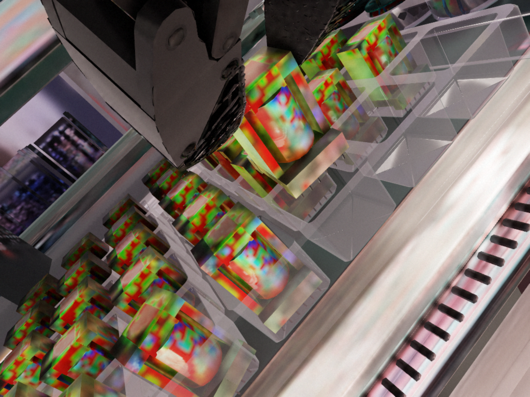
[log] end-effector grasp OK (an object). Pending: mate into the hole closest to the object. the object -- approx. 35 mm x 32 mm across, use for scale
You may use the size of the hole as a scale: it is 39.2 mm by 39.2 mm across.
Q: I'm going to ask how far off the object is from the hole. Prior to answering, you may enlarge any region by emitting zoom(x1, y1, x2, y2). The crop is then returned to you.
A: zoom(230, 40, 440, 250)
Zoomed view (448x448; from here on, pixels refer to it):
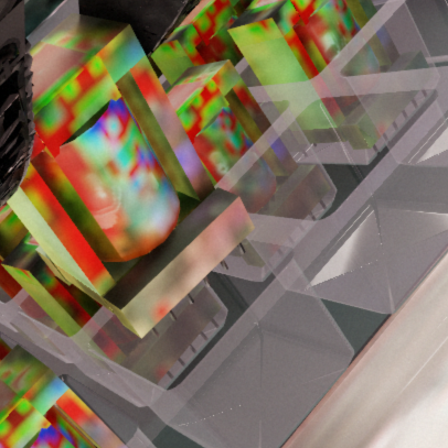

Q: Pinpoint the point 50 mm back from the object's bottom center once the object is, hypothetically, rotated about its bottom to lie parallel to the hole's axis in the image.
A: (9, 86)

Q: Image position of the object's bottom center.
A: (157, 268)

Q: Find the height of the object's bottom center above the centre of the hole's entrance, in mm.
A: 10.6 mm

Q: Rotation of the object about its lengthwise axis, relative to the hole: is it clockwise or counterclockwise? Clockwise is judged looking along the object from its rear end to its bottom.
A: clockwise

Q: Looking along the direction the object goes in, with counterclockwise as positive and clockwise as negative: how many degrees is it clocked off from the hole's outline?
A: -4°

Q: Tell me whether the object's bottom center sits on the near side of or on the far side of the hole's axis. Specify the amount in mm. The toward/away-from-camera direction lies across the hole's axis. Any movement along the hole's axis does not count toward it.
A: 0.0 mm

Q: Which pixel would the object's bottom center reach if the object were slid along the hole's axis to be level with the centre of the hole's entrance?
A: (184, 301)

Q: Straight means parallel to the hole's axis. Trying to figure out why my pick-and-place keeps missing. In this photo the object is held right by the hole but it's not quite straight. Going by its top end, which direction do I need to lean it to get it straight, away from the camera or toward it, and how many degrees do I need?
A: Away from the camera, 13°

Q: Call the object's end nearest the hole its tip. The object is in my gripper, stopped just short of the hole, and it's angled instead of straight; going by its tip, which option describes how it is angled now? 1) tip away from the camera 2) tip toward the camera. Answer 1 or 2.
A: 1

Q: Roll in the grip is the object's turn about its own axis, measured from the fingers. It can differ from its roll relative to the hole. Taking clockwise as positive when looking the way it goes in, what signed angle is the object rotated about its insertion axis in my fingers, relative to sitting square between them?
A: 5°

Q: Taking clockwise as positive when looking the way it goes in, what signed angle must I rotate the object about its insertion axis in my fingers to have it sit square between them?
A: -5°

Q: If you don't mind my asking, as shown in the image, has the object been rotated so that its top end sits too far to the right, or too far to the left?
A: Its top end sits 5° too far to the right.

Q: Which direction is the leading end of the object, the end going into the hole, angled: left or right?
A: left

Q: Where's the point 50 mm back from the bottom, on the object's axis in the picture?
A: (40, 86)

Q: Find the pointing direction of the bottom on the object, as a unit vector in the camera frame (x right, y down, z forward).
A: [0.49, 0.59, 0.64]

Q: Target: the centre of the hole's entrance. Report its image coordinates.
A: (182, 302)

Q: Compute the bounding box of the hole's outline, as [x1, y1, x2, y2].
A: [84, 230, 299, 393]

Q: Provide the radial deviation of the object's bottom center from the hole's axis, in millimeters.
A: 0.5 mm
